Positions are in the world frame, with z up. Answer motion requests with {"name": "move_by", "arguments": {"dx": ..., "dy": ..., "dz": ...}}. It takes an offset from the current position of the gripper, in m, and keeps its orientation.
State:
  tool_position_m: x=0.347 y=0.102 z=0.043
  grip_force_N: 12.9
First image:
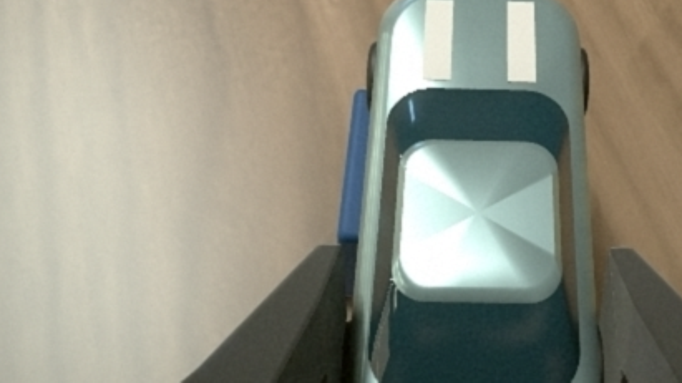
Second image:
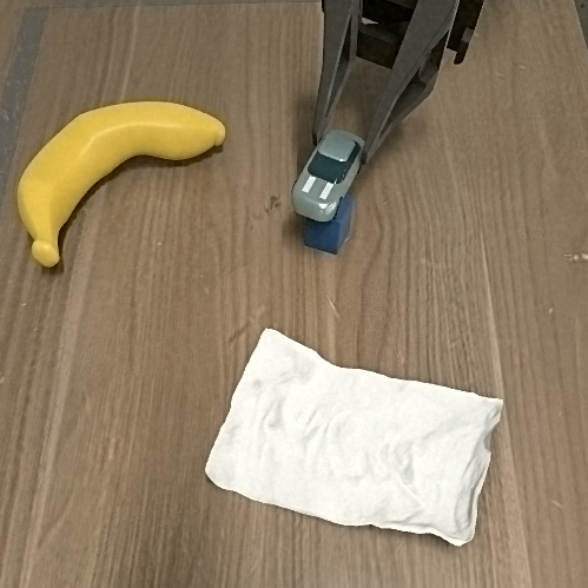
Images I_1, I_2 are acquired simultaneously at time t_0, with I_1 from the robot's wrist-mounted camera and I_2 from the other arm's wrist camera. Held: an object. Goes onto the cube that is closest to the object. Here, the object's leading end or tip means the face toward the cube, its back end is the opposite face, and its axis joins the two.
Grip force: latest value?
12.9 N
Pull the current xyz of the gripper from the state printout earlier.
x=0.347 y=0.102 z=0.043
